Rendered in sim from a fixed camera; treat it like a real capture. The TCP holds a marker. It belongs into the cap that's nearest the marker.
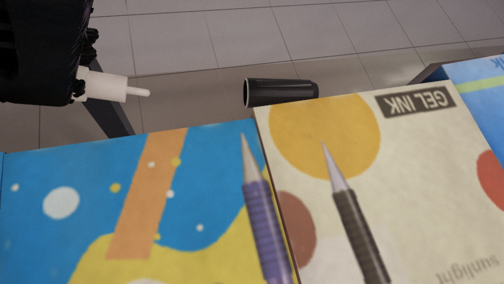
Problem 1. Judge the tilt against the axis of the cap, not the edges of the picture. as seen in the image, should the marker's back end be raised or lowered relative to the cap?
it should be lowered.
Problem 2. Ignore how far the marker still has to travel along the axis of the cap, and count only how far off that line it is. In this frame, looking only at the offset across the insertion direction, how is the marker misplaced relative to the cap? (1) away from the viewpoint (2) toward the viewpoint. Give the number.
2
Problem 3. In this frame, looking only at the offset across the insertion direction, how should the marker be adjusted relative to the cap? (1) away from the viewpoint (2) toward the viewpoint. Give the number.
1
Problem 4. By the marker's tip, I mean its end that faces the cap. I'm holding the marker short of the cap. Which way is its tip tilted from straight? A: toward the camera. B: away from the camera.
B
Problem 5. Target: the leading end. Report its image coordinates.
[150, 93]
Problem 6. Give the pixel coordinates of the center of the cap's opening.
[245, 92]
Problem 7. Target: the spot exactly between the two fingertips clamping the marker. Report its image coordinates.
[45, 86]
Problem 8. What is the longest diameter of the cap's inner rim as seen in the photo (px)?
26
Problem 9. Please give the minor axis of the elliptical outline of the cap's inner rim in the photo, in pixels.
4
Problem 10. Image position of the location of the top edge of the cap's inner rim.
[245, 80]
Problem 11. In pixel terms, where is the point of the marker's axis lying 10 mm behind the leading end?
[113, 87]
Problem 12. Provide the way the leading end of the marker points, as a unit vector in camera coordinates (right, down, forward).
[0.92, 0.10, 0.38]
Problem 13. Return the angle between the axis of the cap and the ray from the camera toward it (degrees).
81.4
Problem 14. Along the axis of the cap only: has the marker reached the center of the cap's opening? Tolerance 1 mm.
No
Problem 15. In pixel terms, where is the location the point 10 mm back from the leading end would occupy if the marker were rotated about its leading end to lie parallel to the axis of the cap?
[114, 93]
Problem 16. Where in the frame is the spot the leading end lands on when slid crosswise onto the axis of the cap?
[154, 92]
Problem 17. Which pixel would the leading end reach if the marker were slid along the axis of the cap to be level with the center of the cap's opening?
[249, 94]
